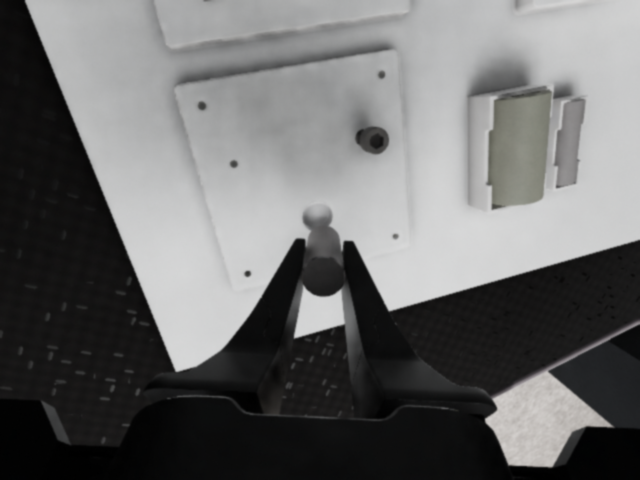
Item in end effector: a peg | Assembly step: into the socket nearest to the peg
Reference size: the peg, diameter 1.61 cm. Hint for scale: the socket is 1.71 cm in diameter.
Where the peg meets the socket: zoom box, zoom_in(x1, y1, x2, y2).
zoom_in(240, 170, 400, 330)
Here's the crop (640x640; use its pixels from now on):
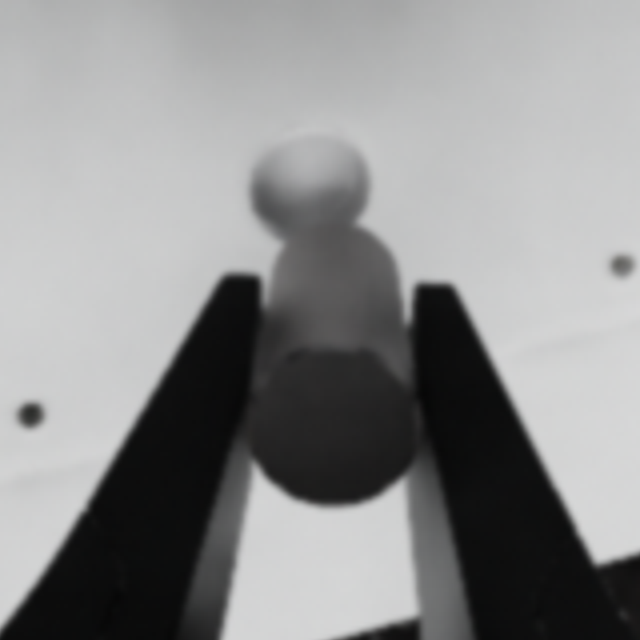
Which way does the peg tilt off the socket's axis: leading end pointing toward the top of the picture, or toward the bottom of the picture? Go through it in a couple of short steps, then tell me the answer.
Leading end at x=335, y=284
30 mm back along its center line: x=334, y=361
If it were straight, that would be at x=403, y=382
The difference has a component of 24.3 px toward the top of the picture
At about 8.71 px/mm, that's 24.3 / 8.71 = 2.8 mm
Its tail end leans asin(2.8 / 30) = 5° that way, so its leading end points toward the bottom of the picture
=> Down
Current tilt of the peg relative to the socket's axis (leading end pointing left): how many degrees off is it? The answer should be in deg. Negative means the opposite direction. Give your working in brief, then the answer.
Leading end at x=335, y=284
30 mm back along its center line: x=334, y=361
If it were straight, that would be at x=403, y=382
The difference has a component of 67.5 px left
At about 9.26 px/mm, that's 67.5 / 9.26 = 7.3 mm
Its tail end leans asin(7.3 / 30) = 14° that way, so its leading end points right
=> -14
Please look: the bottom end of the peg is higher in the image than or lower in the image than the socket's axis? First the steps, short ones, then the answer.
Leading end at x=335, y=284, socket at x=310, y=187
Gap along the axis ≈ 26.1 mm
Pushed straight in, it lands at x=290, y=219
Its miss has a component of 30.2 px toward the bottom of the picture
Scale that way ≈ 6.81 px/mm
Offset = 30.2 / 6.81 = 4.4 mm
=> Lower
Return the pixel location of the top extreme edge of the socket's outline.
x=310, y=127
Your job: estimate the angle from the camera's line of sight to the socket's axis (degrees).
21
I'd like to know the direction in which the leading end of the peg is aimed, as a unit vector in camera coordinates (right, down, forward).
[0.01, -0.27, 0.96]
